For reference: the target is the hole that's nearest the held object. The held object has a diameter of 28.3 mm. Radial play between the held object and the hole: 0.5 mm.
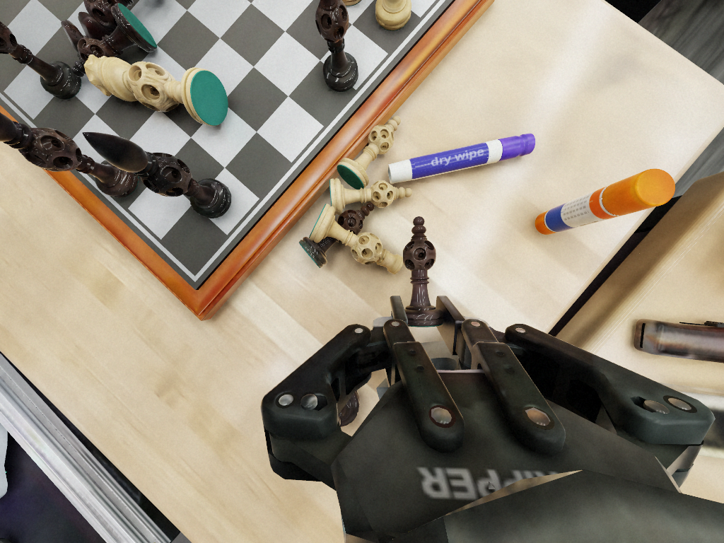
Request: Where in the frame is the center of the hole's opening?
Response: (432, 367)
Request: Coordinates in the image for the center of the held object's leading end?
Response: (420, 323)
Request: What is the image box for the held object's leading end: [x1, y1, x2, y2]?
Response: [398, 319, 443, 327]
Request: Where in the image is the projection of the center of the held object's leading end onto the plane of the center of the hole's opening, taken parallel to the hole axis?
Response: (432, 363)
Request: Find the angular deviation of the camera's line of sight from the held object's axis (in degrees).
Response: 80.4°
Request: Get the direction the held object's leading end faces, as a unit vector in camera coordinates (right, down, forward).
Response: [0.02, 1.00, -0.04]
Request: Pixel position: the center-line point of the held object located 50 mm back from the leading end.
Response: (417, 245)
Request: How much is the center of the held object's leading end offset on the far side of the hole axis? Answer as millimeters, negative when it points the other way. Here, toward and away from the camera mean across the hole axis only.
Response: 5.4
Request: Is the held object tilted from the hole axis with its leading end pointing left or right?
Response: left
